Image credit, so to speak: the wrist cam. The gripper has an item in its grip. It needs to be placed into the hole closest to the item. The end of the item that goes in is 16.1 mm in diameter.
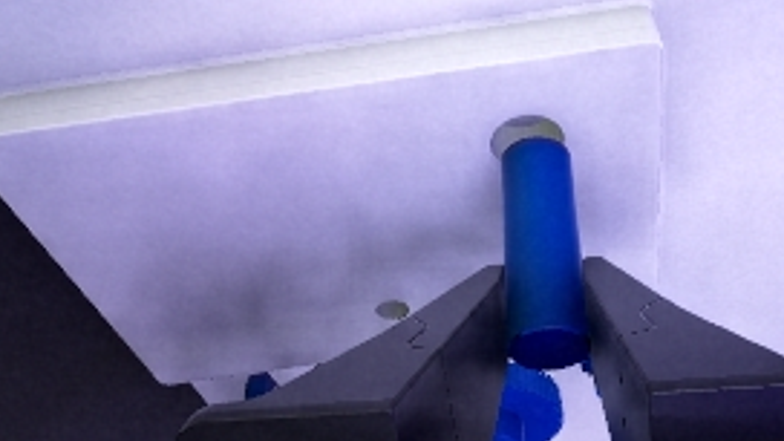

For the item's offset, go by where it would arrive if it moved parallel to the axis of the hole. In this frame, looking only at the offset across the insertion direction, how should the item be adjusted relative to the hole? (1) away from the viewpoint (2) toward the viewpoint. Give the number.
2

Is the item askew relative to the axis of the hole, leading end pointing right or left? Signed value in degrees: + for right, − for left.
+3.2

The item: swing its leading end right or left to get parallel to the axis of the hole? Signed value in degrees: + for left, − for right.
+3.2

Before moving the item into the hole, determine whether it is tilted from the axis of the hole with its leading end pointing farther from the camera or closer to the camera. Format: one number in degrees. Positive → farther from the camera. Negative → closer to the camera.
0.0
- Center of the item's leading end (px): [535, 160]
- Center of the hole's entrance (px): [527, 142]
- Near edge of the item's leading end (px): [532, 135]
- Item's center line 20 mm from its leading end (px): [540, 228]
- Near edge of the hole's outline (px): [523, 116]
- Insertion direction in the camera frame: [-0.10, -0.74, 0.67]
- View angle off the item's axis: 46.7°
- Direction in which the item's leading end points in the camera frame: [-0.04, -0.74, 0.67]
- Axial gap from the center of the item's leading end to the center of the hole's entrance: 3.6 mm
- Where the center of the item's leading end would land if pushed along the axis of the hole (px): [534, 148]
